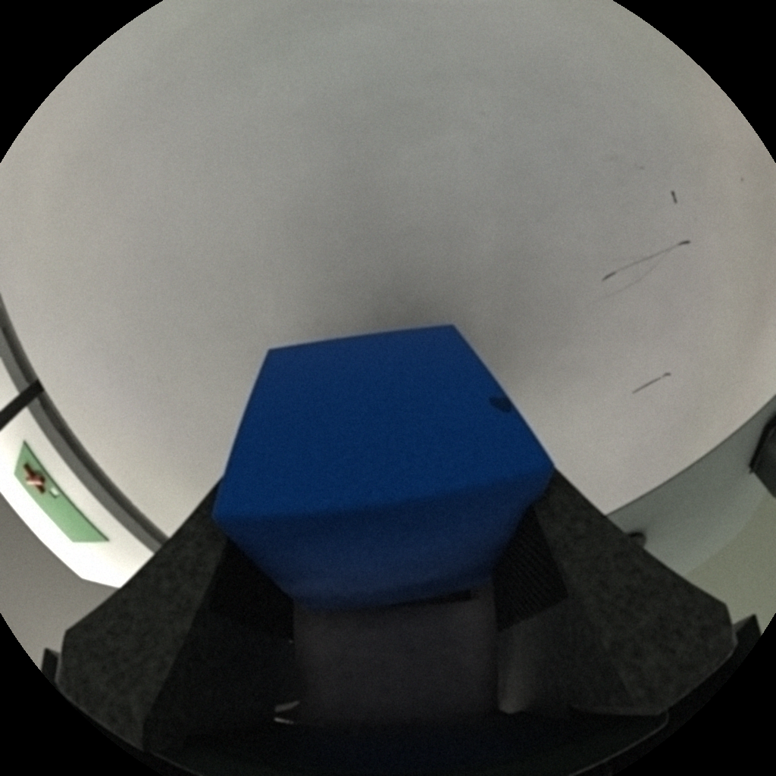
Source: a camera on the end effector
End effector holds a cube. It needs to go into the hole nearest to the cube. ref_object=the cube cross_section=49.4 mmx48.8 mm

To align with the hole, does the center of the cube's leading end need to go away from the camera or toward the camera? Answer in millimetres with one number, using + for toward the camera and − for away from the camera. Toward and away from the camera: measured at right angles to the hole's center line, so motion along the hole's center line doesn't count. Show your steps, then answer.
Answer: Leading end at (388, 525), hole at (397, 539)
Gap along the axis ≈ 16.1 mm
Pushed straight in, it lands at (392, 552)
Its miss has a component of 12.3 px toward the camera
Scale that way ≈ 2.4 px/mm
Offset = 12.3 / 2.4 = 5.1 mm
Final answer: -5.1

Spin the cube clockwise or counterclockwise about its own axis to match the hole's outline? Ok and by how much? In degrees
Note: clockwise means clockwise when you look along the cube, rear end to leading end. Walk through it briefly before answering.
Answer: Across its leading end, its midline runs from (307, 534) to (467, 510)
Matched to the hole, that would run from (309, 524) to (470, 520)
So it's rolled about 8° counterclockwise
Final answer: clockwise, 8°

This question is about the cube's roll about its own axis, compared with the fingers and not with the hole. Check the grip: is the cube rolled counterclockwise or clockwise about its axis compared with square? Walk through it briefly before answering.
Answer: Across its leading end, its midline runs from (307, 534) to (467, 510)
Square in the fingers, that would run from (308, 527) to (469, 517)
So it's rolled about 6° counterclockwise
Final answer: counterclockwise

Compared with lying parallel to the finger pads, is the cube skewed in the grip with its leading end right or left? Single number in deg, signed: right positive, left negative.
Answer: 1

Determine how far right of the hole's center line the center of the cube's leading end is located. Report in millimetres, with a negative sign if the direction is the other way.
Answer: -2.3

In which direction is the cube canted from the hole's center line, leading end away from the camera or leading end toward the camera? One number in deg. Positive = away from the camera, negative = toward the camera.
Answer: 6

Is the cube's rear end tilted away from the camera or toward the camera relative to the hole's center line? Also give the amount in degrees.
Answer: toward, 6°

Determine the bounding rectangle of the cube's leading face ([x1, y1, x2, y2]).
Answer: [307, 453, 493, 612]

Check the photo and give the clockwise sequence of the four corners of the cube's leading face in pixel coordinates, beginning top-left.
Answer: (310, 473), (446, 453), (493, 582), (307, 612)

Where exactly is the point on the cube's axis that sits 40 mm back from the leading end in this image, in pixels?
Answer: (373, 427)

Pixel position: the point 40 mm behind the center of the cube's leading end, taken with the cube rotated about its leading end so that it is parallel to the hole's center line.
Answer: (373, 414)

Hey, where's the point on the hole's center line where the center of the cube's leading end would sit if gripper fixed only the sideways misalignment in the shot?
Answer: (394, 511)

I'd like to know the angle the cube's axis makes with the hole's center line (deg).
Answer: 6°
